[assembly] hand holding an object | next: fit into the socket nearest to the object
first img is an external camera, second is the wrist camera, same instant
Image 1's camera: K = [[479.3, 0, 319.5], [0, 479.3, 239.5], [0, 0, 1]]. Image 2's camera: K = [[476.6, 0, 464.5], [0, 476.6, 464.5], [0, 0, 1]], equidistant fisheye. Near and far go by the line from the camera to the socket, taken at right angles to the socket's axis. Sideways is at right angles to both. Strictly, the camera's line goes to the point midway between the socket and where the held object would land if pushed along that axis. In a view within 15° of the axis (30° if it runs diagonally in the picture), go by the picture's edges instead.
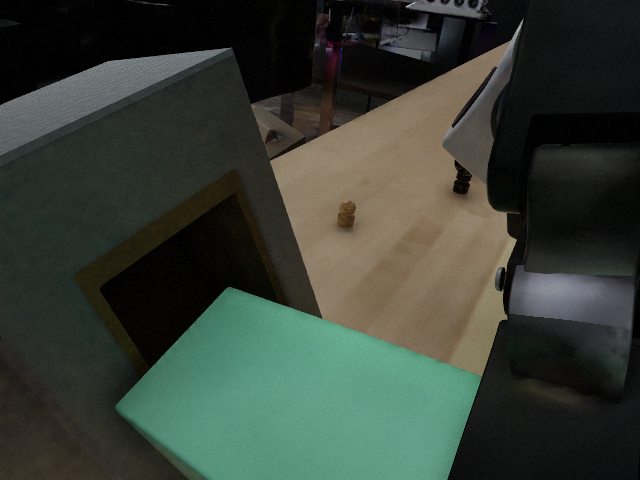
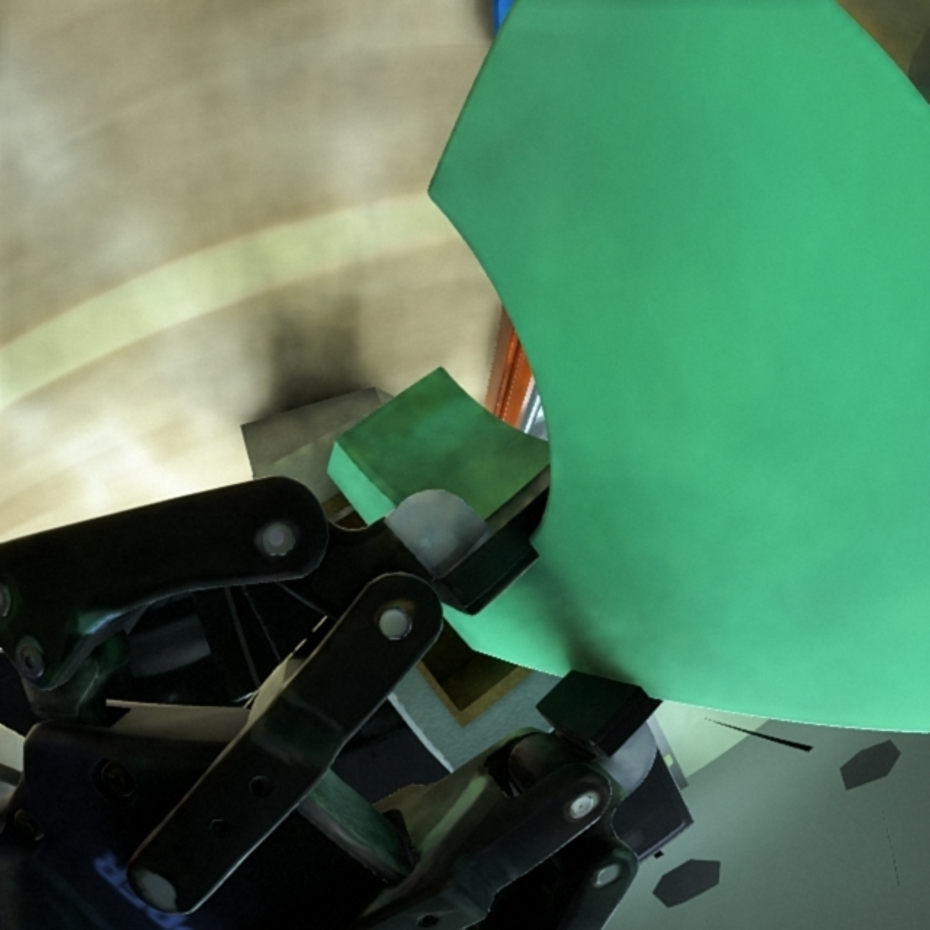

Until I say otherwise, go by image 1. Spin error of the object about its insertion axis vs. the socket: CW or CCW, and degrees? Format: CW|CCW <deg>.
CCW 6

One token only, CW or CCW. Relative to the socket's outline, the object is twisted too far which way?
CCW

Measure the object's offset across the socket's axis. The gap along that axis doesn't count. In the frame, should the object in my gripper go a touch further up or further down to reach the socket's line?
up

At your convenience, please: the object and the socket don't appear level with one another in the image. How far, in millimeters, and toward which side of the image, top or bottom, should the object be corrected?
Toward the top, 15 mm

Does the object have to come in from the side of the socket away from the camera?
Yes
